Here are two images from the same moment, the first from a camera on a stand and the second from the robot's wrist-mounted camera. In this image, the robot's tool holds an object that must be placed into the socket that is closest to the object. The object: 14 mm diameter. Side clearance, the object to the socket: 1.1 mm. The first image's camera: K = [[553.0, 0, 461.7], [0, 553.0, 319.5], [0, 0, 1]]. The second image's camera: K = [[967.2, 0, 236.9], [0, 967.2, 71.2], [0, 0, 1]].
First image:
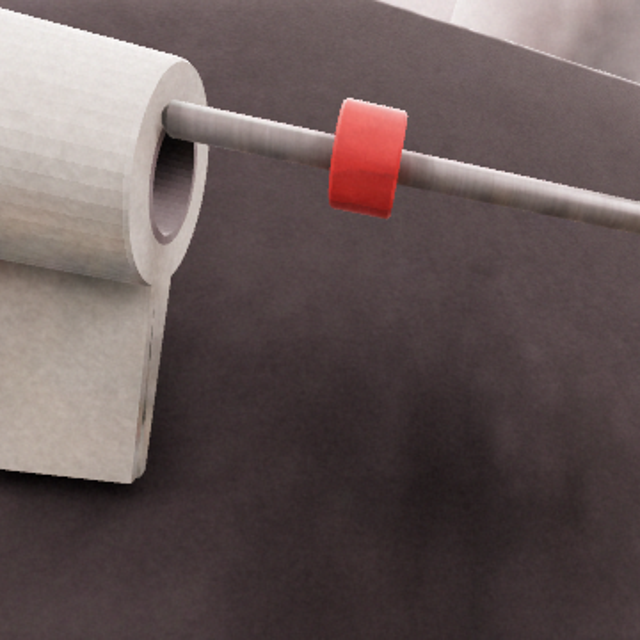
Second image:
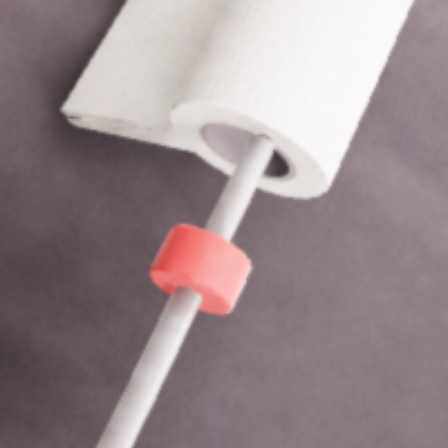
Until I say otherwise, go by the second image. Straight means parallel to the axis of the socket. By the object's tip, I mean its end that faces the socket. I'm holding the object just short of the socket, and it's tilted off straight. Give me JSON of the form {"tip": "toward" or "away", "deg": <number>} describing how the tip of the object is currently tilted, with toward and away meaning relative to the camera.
{"tip": "away", "deg": 3}
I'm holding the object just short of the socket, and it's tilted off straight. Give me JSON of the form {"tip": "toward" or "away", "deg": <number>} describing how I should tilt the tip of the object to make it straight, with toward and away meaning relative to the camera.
{"tip": "toward", "deg": 3}
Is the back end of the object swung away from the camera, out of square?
No
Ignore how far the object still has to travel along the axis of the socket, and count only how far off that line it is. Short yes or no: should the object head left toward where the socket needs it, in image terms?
Yes
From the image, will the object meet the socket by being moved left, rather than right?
Yes
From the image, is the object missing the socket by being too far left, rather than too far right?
No
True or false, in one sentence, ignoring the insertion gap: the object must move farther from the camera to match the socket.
True, it must move farther from the camera.
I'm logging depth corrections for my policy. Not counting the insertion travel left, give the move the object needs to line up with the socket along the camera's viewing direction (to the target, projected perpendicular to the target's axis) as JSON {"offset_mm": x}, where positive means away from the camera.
{"offset_mm": 10.5}
